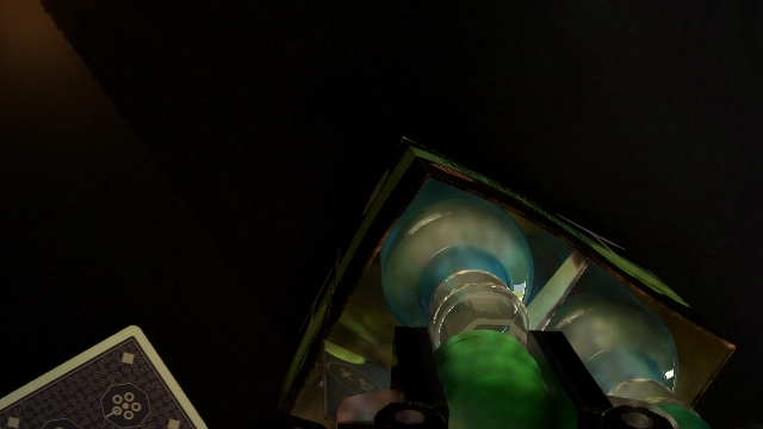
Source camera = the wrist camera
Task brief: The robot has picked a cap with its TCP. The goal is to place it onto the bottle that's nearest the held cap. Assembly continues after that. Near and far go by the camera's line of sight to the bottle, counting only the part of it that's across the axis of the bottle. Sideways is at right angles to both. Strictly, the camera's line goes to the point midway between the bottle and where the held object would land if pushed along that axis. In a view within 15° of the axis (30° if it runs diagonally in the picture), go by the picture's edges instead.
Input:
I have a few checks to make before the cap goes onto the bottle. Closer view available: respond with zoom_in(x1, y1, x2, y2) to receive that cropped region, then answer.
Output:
zoom_in(330, 189, 570, 429)
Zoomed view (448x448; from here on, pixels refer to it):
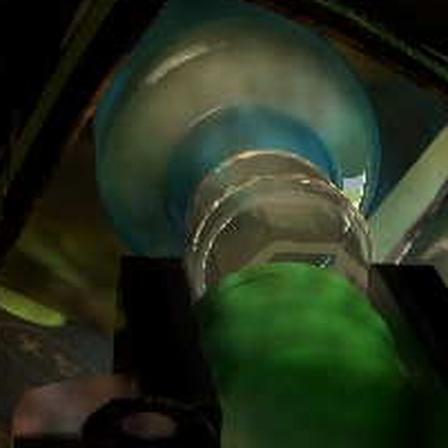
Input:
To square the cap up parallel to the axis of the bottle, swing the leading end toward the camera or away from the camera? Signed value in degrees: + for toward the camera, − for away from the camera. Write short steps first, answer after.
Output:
Leading end at [277, 358]
10 mm back along its center line: [293, 404]
If it were straight, that would be at [290, 397]
The difference has a component of 7.1 px away from the camera
At about 8.39 px/mm, that's 7.1 / 8.39 = 0.8 mm
Its rear end leans asin(0.8 / 10) = 5° that way, so its leading end points toward the camera
=> -5
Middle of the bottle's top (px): [300, 316]
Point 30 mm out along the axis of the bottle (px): [346, 433]
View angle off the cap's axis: 31 deg
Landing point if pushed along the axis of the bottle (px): [266, 325]
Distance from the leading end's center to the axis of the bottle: 4.2 mm
